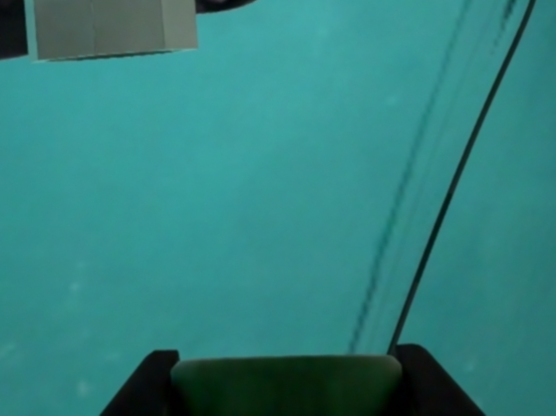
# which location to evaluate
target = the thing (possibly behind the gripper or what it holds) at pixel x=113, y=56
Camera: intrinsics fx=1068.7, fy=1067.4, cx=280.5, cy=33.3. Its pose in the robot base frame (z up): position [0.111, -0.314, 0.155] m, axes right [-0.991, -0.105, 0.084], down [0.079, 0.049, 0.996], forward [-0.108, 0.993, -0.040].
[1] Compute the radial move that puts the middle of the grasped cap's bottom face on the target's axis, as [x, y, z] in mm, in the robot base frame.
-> [14.8, 8.7, 0.0]
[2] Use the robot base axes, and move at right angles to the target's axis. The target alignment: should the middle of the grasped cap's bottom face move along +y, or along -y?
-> +y
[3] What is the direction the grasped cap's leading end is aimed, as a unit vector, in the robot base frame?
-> [-0.09, 0.25, -0.96]
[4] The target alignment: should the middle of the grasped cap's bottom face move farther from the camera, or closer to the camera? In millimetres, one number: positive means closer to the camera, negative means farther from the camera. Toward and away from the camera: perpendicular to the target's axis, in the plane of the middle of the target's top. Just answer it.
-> -8.4
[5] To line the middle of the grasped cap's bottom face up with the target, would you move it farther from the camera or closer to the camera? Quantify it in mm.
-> 8.4 mm farther
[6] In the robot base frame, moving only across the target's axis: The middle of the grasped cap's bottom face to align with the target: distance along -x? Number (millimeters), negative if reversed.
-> -14.8
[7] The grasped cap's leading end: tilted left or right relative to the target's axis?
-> right
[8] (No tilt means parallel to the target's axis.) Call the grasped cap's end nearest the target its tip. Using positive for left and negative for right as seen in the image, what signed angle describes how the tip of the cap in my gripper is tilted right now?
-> -5°
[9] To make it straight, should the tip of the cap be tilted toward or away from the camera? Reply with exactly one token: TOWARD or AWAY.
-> TOWARD
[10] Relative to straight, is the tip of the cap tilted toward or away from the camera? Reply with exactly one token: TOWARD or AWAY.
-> AWAY
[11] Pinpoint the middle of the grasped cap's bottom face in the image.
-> (285, 356)
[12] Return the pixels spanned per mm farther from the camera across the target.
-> 0.7
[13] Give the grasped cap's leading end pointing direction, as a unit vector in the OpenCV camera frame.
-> [-0.02, -0.95, 0.30]
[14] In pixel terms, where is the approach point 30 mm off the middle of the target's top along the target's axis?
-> (135, 340)
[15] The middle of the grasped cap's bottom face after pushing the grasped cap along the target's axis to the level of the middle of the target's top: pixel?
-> (259, 41)
